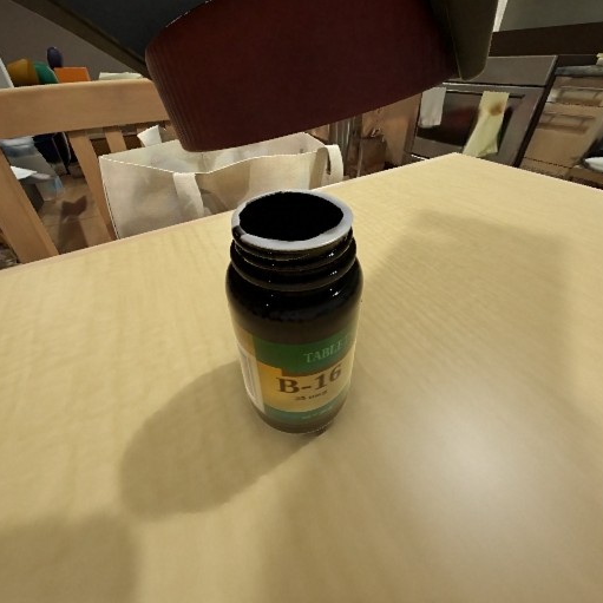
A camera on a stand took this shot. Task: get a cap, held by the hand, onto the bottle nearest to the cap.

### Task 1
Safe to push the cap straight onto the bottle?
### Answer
No. Tilt the cap's top 14 degrees to the right and 2 degrees nearer to the camera, pivoting on its bottom. Move the cap 4.3 mm to the left and 25.4 mm further from the camera. Then slide it straight on.

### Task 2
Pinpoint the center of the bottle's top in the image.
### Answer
(292, 212)

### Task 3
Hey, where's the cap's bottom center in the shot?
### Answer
(311, 105)

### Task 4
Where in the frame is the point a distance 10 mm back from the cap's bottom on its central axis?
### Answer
(293, 30)

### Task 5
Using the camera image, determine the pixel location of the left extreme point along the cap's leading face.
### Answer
(192, 141)

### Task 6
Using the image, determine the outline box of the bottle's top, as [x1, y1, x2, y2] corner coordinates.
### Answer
[230, 188, 353, 248]

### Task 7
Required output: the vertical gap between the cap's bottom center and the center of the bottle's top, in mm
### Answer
32.7

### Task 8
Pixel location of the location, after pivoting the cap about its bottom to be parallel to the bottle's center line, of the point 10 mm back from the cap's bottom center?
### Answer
(311, 27)

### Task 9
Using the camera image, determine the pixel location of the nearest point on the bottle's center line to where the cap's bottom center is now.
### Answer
(288, 91)

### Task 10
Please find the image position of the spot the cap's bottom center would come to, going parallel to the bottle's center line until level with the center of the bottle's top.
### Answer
(310, 267)
